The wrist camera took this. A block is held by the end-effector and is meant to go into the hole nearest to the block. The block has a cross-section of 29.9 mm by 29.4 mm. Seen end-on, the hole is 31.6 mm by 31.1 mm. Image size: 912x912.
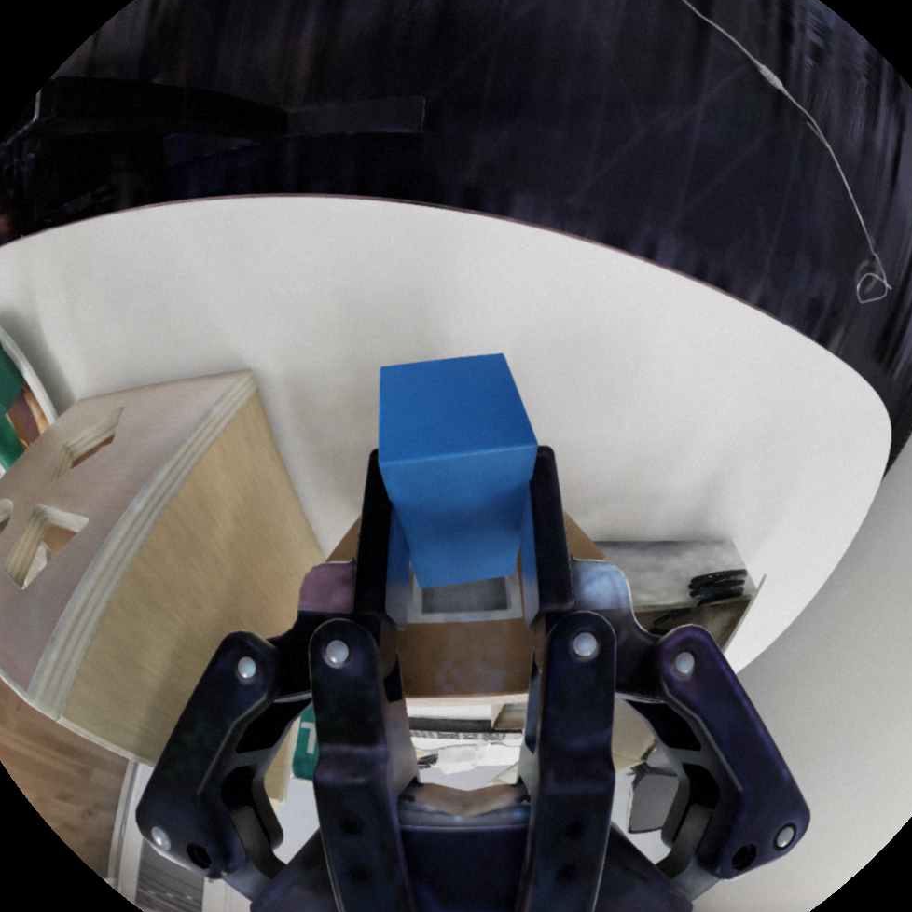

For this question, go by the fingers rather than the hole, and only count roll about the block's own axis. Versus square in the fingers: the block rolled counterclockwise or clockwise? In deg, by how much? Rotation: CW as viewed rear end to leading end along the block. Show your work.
Across its leading end, its midline runs from [414, 546] to [504, 534]
Square in the fingers, that would run from [414, 540] to [505, 539]
So it's rolled about 9° counterclockwise
Final answer: counterclockwise, 9°
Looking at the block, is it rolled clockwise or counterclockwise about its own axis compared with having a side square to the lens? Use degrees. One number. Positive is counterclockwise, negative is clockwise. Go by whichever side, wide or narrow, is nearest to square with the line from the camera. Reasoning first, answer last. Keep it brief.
Across its leading end, its midline runs from [414, 546] to [504, 534]
Square to the camera, that would run from [414, 543] to [504, 537]
So it's rolled about 4° counterclockwise
Final answer: 4
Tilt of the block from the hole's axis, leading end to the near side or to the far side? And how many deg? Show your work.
If it were straight, the block would be seen about 28° from end-on
It's seen about 28° from end-on
Its rear end leans 28 - 28 = 0°
Final answer: 0°
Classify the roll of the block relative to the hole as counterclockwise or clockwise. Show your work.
Across its leading end, its midline runs from [414, 546] to [504, 534]
Matched to the hole, that would run from [414, 542] to [505, 538]
So it's rolled about 7° counterclockwise
Final answer: counterclockwise
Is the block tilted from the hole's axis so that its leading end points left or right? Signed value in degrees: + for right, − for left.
-1
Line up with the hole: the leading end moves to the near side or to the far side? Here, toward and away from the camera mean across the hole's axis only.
near side
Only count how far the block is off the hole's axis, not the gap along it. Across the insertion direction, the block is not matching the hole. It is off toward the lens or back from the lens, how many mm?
Back from the lens, 6.3 mm.
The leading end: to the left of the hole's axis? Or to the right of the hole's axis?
right
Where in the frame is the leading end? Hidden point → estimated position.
[459, 540]
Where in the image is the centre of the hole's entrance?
[460, 566]
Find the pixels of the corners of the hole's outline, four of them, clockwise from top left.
[415, 527], [503, 523], [512, 609], [412, 613]
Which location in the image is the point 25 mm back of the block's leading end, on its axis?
[456, 497]
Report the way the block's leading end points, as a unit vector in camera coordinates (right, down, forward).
[0.00, 0.66, 0.75]
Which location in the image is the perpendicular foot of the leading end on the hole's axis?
[459, 558]
